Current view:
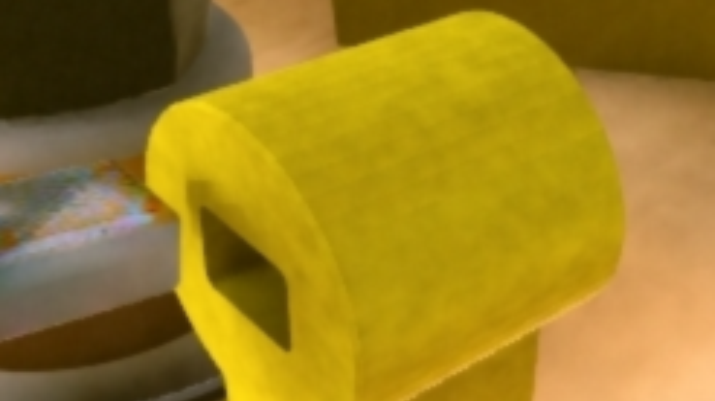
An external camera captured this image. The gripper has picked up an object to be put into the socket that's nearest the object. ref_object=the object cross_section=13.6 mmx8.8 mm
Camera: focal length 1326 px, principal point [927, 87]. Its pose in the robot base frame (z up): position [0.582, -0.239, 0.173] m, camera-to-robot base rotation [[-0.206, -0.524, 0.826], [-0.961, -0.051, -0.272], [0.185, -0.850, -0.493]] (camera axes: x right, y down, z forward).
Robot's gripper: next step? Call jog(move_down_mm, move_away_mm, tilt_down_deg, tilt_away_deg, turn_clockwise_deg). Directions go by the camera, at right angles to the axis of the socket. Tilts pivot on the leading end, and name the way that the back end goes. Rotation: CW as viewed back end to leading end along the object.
jog(8.6, -0.4, 7, 2, 4)

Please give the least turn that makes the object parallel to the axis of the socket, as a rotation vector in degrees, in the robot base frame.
[-5, -4, 3]

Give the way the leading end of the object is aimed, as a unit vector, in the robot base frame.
[0.62, -0.78, -0.11]

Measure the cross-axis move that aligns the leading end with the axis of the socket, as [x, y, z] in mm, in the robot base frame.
[-4.4, -3.9, -6.3]

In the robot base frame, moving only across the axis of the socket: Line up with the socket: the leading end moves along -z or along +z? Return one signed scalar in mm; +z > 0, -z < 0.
-6.3

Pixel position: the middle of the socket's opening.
[244, 278]

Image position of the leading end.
[151, 221]

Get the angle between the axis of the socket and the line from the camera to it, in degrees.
69°

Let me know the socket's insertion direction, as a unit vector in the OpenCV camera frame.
[0.58, -0.31, 0.75]

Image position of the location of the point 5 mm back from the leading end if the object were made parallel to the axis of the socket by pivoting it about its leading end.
[97, 242]
